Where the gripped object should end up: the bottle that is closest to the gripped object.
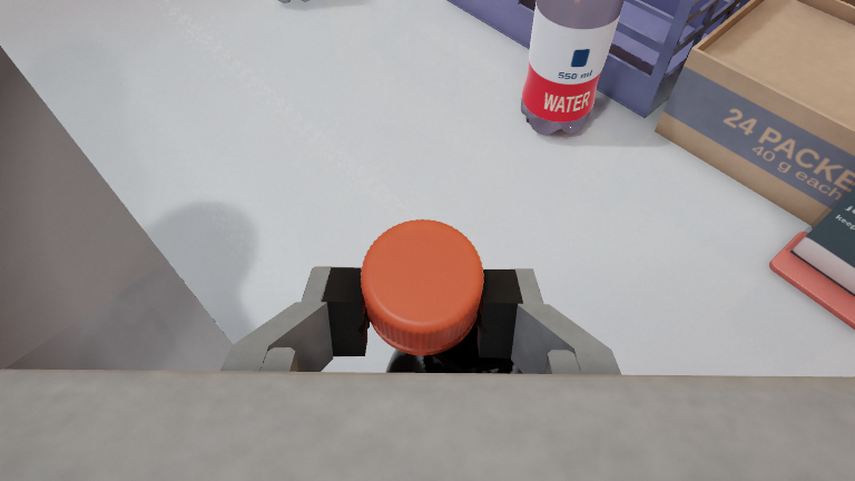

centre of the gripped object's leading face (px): x=422, y=299
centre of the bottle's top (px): x=471, y=331
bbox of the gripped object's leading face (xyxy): [366, 248, 478, 355]
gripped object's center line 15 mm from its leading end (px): x=422, y=280
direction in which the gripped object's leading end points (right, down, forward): [0.00, 0.41, 0.91]
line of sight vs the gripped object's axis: 18 degrees
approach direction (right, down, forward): [0.03, 0.55, 0.84]
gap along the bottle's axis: 8 mm
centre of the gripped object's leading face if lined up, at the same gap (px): x=472, y=319
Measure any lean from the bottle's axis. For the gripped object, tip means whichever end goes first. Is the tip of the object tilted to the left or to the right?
The tip is tilted to the left.
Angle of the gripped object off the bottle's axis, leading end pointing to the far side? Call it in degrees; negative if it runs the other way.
9
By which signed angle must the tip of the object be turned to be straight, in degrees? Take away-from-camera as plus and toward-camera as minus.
-9°
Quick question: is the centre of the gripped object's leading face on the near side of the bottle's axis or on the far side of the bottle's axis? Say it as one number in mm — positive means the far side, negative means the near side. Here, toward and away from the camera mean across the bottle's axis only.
6
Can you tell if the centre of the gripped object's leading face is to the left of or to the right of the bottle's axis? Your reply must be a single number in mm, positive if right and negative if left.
-13
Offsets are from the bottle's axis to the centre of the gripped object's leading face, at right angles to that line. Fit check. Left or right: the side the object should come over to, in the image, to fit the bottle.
Right
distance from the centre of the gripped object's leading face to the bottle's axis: 14 mm
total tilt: 9 degrees
